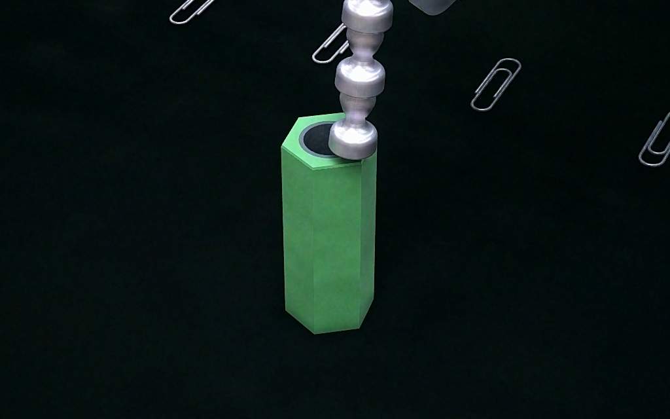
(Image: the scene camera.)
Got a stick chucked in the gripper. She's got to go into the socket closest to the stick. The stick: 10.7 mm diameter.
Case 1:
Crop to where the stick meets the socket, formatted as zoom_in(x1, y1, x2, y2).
zoom_in(180, 0, 430, 250)
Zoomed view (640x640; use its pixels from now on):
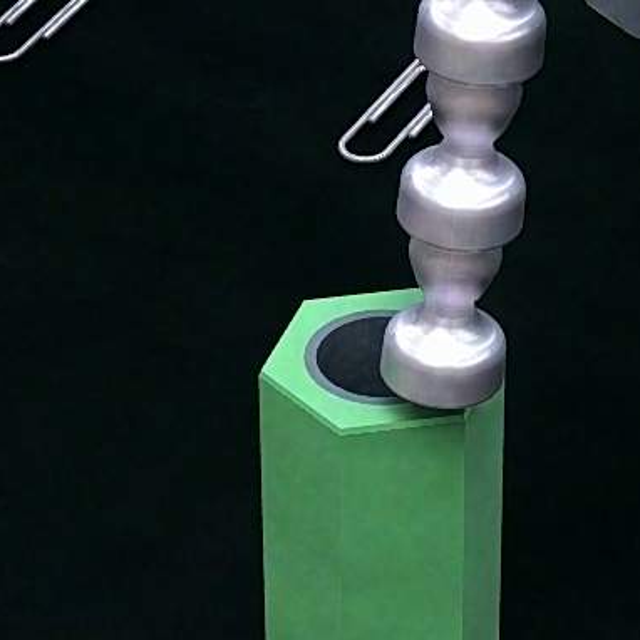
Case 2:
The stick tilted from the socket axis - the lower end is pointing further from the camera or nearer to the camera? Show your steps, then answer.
If it were straight, the stick would be seen about 52° from end-on
It's seen about 57° from end-on
Its tail end leans 57 - 52 = 5° further from the camera, so its lower end points nearer to the camera
=> nearer
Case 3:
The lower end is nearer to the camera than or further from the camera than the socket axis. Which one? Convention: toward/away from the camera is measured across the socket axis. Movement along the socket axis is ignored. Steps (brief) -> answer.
Lower end at [441, 376], socket at [382, 356]
Gap along the axis ≈ 2.5 mm
Pushed straight in, it lands at [441, 399]
Its miss has a component of 43.1 px nearer to the camera
Scale that way ≈ 7.01 px/mm
Offset = 43.1 / 7.01 = 6.1 mm
=> nearer
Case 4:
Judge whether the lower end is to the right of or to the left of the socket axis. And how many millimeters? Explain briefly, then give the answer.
Lower end at [441, 376], socket at [382, 356]
Gap along the axis ≈ 2.5 mm
Pushed straight in, it lands at [441, 399]
Its miss has a component of 58.7 px to the right
Scale that way ≈ 11.43 px/mm
Offset = 58.7 / 11.43 = 5.1 mm
=> right, 5.1 mm
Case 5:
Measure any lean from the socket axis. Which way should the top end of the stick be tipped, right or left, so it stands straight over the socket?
It should be tipped left.
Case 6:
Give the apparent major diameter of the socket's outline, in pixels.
133 px
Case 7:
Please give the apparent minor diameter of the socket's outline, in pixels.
81 px
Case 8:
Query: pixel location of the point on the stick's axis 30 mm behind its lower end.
[475, 74]
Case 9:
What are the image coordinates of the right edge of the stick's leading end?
[503, 381]
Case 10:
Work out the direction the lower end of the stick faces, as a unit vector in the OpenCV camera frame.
[-0.09, 0.81, 0.58]
